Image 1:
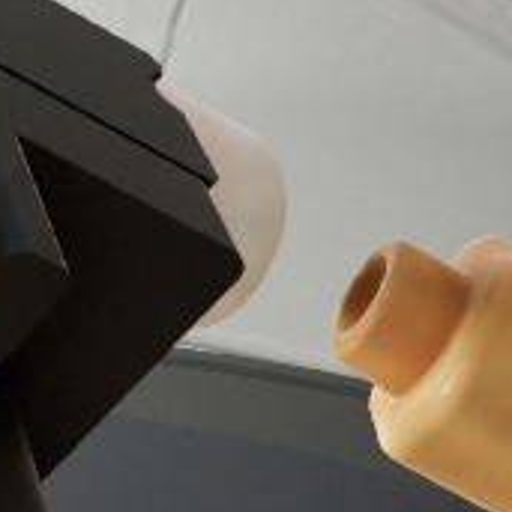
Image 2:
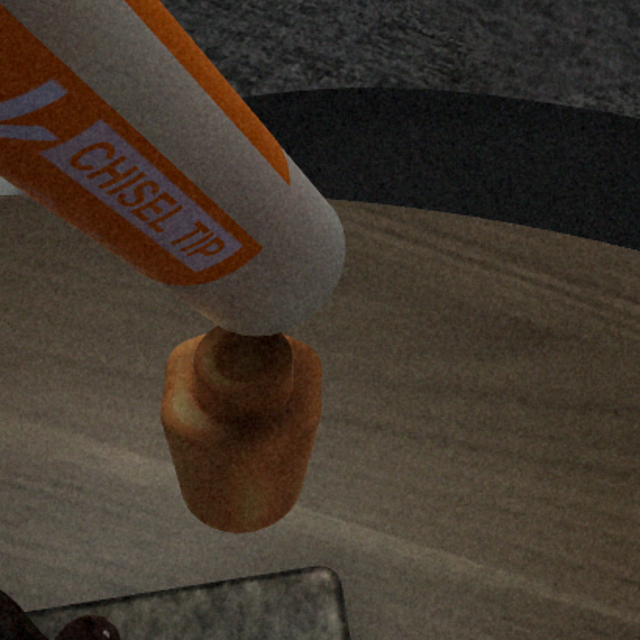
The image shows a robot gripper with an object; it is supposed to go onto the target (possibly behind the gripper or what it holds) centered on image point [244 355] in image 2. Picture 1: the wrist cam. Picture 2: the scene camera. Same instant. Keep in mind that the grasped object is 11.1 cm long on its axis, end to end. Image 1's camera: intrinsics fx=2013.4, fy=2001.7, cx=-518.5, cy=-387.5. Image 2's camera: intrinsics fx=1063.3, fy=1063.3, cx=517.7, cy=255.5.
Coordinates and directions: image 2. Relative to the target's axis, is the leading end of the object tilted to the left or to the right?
right
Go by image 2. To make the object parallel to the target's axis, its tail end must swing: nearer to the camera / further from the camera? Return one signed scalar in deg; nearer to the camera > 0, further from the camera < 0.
-17
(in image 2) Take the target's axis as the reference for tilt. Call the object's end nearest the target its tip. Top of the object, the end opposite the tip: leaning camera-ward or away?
Camera-ward
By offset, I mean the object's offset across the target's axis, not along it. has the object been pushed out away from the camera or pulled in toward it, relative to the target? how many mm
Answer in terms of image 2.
pushed out away from the camera, 4.9 mm
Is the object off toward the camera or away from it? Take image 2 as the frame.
away
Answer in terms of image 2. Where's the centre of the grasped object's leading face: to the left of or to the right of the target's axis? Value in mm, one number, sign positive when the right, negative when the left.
2.3
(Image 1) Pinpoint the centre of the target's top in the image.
[362, 293]
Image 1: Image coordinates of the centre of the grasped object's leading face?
[208, 228]
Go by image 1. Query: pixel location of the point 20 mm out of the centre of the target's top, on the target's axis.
[131, 150]
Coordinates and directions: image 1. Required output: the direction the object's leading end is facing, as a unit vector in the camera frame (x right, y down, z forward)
[0.85, 0.47, 0.23]
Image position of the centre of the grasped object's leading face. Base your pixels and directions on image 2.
[268, 259]
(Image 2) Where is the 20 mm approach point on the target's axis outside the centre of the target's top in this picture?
[245, 240]
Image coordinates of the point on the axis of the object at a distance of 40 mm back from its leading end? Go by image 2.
[54, 65]
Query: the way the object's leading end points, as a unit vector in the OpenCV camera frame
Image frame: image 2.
[0.18, 0.36, 0.92]
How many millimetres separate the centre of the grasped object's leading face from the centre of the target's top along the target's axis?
11.2 mm
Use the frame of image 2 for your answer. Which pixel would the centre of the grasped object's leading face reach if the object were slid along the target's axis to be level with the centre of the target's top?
[266, 320]
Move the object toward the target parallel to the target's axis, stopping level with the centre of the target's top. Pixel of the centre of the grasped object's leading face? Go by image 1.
[335, 307]
